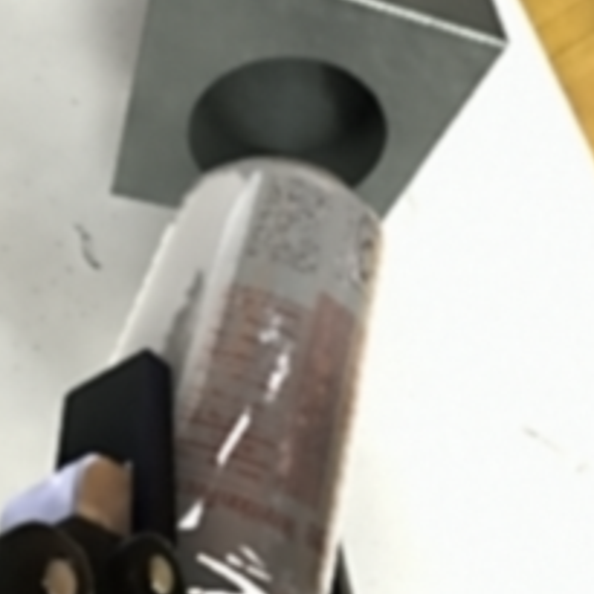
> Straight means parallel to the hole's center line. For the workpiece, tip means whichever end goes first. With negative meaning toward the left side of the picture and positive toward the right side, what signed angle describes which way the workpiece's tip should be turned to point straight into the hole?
-13°
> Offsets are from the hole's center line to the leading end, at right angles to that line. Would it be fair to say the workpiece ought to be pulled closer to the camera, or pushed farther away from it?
pulled
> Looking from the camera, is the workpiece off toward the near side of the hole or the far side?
Far side
